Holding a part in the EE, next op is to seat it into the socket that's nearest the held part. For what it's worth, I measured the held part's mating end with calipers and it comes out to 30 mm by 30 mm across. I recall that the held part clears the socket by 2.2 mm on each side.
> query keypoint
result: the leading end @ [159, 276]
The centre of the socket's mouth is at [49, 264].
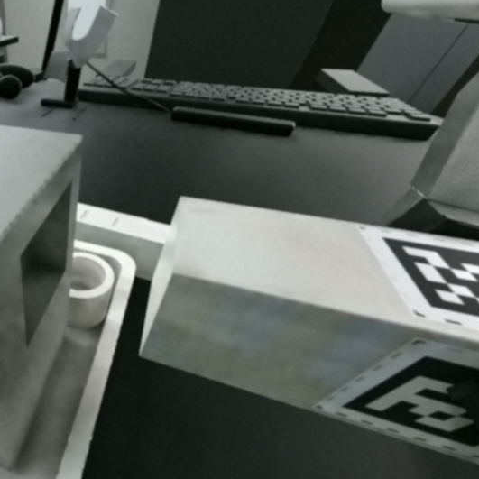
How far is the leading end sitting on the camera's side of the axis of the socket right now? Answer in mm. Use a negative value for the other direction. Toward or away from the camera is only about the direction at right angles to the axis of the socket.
-2
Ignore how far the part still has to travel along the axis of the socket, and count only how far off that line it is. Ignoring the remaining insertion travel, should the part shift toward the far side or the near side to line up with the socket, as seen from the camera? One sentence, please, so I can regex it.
It should shift toward the near side.
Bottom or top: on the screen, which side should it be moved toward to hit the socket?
bottom
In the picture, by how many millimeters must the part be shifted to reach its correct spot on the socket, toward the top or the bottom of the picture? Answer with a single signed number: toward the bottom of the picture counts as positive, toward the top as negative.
+4 mm
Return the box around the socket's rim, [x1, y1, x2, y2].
[19, 179, 72, 349]
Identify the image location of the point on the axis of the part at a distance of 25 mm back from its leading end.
[274, 303]
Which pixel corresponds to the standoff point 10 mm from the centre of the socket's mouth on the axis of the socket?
[84, 274]
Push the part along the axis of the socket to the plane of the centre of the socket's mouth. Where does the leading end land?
[54, 250]
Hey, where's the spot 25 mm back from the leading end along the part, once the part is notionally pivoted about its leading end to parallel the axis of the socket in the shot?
[273, 304]
